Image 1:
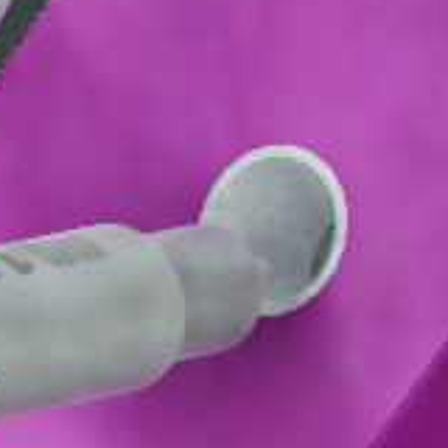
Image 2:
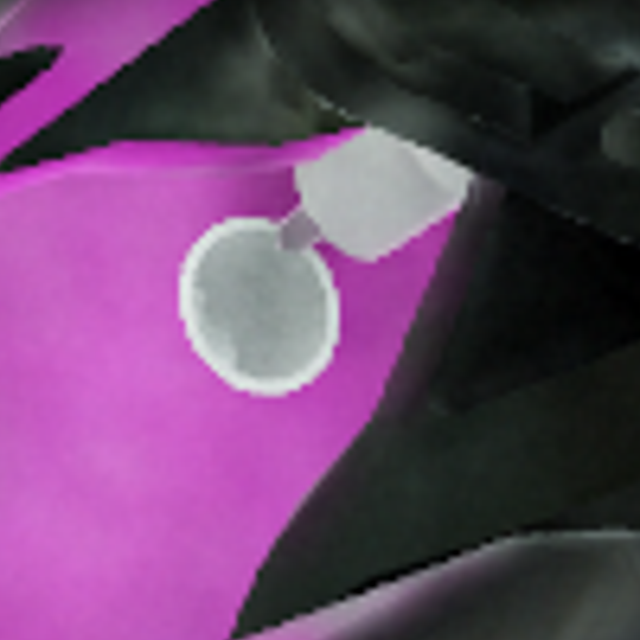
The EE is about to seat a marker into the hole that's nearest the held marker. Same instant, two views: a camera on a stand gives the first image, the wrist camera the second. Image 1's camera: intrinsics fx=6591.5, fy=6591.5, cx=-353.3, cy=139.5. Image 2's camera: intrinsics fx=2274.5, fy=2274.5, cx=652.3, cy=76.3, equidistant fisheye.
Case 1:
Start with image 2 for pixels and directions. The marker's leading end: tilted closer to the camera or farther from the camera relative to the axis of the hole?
closer
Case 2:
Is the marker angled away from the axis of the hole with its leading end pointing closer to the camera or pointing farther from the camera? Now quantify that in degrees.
closer, 17°
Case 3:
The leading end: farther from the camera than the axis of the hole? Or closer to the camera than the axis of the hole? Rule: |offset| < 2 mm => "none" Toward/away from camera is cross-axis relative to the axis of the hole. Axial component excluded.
farther
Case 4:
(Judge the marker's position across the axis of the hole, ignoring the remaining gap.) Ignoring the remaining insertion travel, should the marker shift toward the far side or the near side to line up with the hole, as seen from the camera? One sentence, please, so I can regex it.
It should shift toward the near side.
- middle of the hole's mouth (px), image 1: (271, 230)
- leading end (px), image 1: (266, 275)
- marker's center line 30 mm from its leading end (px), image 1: (10, 329)
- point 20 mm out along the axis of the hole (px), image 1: (122, 176)
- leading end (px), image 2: (282, 243)
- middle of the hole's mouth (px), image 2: (261, 304)
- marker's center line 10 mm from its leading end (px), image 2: (376, 178)
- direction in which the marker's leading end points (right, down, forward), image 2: [-0.73, 0.48, 0.48]
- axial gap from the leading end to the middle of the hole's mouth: 2 mm
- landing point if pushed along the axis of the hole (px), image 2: (267, 251)
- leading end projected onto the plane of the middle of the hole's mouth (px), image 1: (282, 281)
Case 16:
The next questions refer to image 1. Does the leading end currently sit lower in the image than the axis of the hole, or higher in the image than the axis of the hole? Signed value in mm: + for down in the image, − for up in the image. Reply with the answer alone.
3
